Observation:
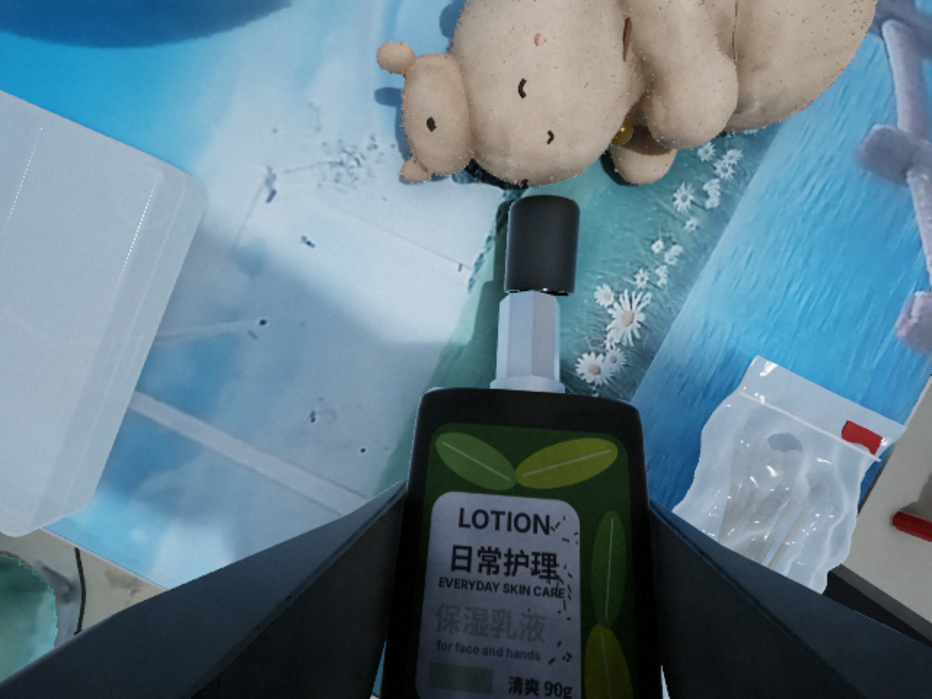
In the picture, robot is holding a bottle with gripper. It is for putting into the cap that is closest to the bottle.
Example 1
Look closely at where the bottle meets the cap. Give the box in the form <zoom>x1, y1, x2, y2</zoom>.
<zoom>400, 220, 640, 460</zoom>
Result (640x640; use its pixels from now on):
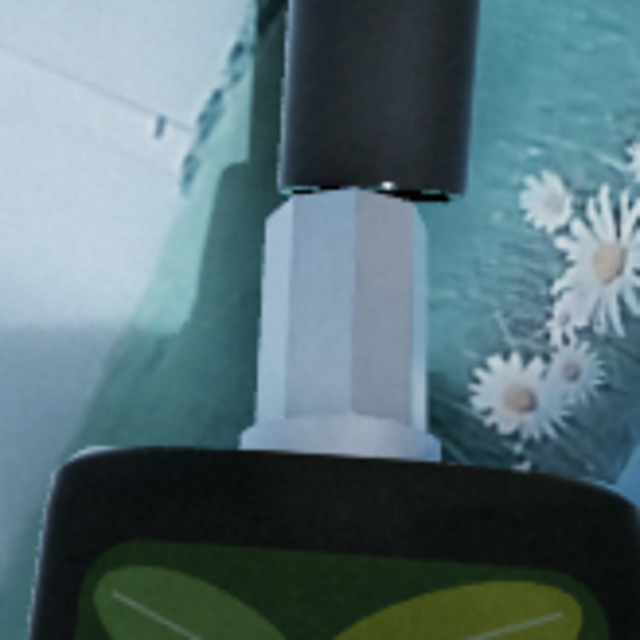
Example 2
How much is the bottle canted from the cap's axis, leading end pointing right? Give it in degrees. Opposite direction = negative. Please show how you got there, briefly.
Leading end at (346, 224)
30 mm back along its center line: (337, 504)
If it were straight, that would be at (329, 506)
The difference has a component of 8.8 px right
At about 9.99 px/mm, that's 8.8 / 9.99 = 0.9 mm
Its rear end leans asin(0.9 / 30) = 2° that way, so its leading end points left
So: -2
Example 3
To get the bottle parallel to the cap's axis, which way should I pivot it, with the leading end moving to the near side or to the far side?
near side
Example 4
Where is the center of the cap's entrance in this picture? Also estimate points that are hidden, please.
(371, 195)
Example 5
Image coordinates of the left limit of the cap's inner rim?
(290, 192)
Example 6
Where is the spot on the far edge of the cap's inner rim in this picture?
(370, 202)
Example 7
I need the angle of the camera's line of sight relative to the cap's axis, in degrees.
85°
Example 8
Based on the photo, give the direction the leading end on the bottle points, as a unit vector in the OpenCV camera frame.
[0.08, -0.94, 0.33]
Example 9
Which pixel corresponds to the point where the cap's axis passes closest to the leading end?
(369, 231)
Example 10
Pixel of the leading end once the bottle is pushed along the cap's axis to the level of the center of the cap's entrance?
(348, 186)
